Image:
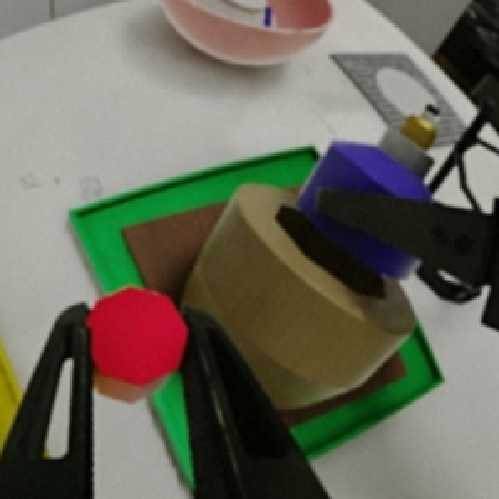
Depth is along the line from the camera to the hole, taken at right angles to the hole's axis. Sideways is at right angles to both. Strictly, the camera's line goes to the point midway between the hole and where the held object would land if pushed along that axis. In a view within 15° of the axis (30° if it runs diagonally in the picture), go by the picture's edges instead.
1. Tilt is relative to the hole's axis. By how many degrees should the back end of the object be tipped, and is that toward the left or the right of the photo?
2°, toward the right.

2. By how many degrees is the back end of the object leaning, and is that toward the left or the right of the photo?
2°, toward the left.

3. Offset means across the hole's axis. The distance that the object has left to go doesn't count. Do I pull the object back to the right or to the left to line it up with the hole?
left

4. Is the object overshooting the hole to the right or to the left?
right

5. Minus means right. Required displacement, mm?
3 mm
